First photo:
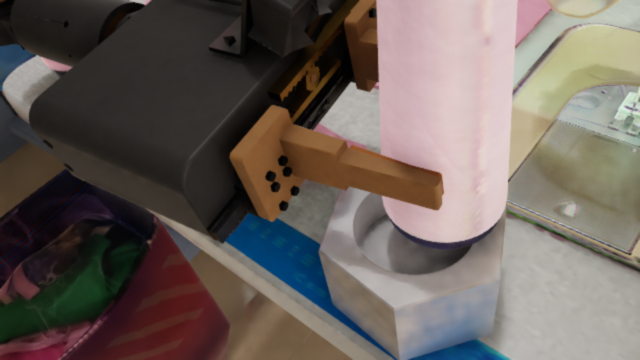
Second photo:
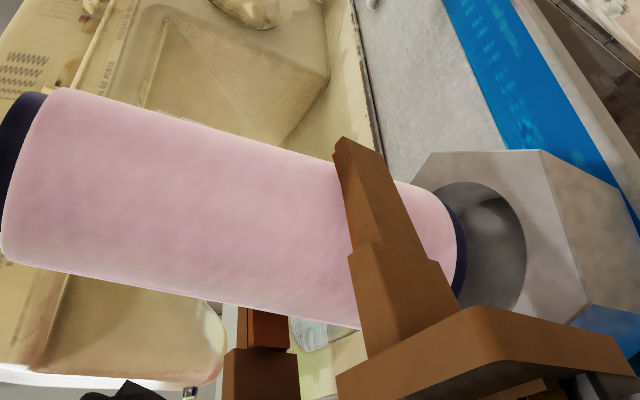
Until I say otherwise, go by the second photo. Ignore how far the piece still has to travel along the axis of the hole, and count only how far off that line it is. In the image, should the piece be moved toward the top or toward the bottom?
Top
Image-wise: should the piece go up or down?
Up
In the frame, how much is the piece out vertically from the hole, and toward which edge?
3.4 mm, toward the bottom edge
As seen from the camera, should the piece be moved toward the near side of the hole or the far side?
near
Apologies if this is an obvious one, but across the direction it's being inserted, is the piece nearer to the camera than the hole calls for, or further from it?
further
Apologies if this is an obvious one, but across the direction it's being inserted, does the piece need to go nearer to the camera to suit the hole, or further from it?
nearer
